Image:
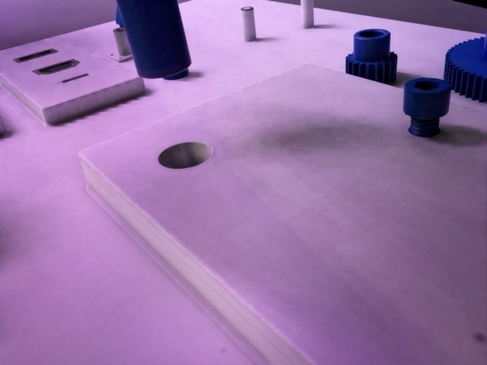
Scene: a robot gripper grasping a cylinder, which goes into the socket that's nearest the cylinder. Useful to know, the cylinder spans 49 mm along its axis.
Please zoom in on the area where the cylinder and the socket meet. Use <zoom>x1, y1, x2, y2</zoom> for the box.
<zoom>30, 0, 320, 290</zoom>
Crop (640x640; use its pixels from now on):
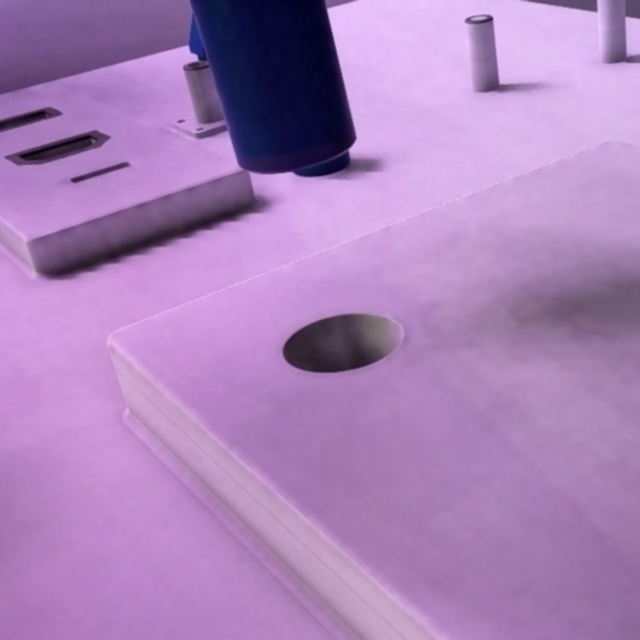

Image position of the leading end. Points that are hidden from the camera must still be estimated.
(298, 152)

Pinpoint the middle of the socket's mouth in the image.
(343, 340)

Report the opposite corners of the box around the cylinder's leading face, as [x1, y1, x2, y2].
[238, 131, 357, 175]

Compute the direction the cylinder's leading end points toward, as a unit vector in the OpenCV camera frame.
[0.17, 0.84, 0.52]

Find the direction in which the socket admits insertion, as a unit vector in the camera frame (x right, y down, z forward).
[0.11, 0.84, 0.53]

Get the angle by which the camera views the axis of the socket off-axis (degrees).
63°

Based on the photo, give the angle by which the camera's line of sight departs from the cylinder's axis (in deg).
73°

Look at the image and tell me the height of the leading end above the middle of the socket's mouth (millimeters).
26.4 mm

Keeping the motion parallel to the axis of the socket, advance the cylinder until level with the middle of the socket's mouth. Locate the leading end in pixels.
(334, 330)

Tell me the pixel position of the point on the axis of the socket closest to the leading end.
(307, 160)

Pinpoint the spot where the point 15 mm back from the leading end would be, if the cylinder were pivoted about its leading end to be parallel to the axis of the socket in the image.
(274, 35)

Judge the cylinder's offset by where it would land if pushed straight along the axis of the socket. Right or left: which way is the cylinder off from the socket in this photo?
It's off to the left.

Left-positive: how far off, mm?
0.9 mm

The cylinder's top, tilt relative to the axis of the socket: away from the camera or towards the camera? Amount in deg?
Away, 1°

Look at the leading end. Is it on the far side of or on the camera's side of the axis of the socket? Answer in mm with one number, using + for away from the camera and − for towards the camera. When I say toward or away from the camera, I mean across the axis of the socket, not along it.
+3.7

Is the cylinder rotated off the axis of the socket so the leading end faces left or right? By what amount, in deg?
Right, 3°
